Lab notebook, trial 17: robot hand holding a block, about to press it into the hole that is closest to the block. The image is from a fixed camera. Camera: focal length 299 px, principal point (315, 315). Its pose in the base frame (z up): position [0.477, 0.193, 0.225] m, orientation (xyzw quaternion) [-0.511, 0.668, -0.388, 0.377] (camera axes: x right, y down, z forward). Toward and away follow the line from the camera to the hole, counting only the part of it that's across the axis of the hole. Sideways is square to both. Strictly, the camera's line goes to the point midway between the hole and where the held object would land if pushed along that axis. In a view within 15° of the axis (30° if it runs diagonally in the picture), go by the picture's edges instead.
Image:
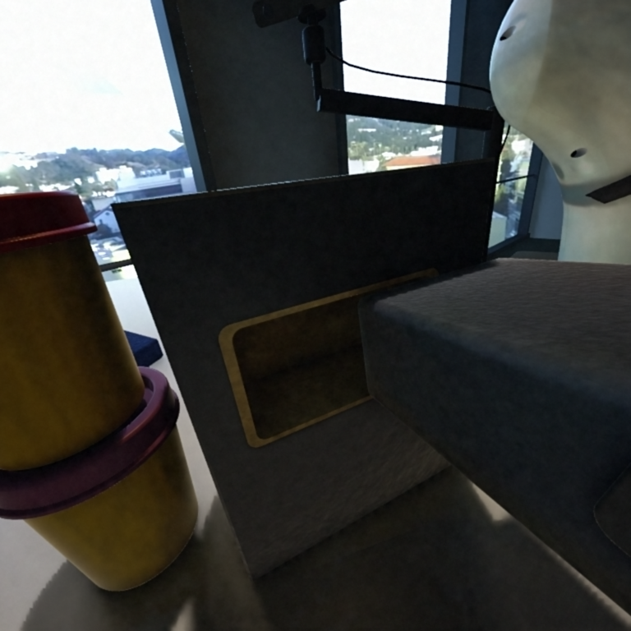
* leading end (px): (435, 322)
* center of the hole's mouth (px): (348, 355)
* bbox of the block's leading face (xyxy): [353, 257, 498, 394]
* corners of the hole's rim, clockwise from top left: (229, 330), (432, 273), (426, 371), (258, 442)
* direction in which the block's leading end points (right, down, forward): [-0.39, -0.23, 0.89]
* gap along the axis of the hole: 2.1 mm
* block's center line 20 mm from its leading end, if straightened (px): (502, 354)
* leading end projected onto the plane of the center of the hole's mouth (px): (429, 319)
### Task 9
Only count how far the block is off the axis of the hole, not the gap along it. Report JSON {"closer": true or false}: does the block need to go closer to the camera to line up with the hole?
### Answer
{"closer": true}
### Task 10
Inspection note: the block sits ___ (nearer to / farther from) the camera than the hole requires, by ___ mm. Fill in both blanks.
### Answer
Farther from, 18.7 mm
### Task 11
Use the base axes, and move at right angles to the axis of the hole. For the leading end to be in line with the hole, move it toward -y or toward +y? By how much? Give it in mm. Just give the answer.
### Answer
+y, 26.5 mm
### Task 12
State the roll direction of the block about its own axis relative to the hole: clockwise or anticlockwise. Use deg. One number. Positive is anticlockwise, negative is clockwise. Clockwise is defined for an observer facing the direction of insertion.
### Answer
0
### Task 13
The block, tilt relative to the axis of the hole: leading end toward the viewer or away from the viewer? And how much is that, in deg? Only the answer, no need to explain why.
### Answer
away, 5°
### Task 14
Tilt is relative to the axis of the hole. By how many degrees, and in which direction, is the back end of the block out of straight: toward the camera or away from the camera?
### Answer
5°, toward the camera
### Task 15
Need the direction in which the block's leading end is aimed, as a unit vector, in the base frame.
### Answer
[0.97, 0.22, -0.12]
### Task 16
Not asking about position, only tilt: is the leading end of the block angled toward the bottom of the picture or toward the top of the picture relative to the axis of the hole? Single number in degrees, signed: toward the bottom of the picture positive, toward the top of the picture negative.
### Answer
5
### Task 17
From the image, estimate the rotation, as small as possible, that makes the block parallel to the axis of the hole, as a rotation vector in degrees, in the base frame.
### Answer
[2, -7, 1]
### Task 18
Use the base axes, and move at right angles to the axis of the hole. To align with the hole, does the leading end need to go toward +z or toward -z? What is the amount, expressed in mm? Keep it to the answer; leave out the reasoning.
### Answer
-z, 2.0 mm
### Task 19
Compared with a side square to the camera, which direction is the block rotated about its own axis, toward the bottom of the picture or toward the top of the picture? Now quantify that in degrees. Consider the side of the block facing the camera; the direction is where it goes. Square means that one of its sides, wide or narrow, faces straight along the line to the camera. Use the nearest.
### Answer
down, 30°
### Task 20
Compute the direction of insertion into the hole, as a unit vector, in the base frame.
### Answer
[0.97, 0.24, 0.00]
